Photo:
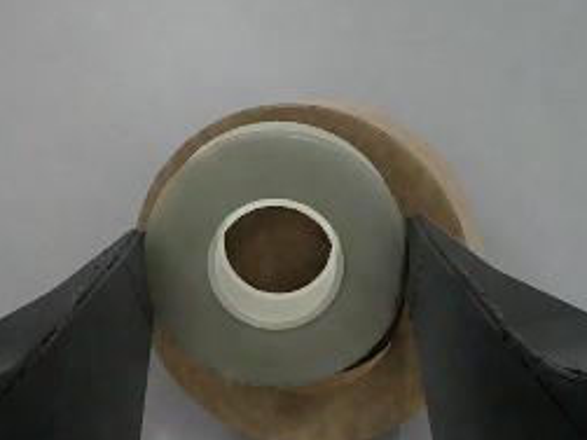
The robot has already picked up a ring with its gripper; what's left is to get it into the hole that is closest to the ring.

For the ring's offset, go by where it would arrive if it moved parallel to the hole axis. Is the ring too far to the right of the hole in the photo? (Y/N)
Y
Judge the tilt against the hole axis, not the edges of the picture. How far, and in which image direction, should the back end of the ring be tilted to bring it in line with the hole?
17.4° to the left
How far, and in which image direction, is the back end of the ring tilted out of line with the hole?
17.4° to the right
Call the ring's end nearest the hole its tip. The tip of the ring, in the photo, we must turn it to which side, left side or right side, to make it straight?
right
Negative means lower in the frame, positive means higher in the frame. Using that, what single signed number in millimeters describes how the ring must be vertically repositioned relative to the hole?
-12 mm
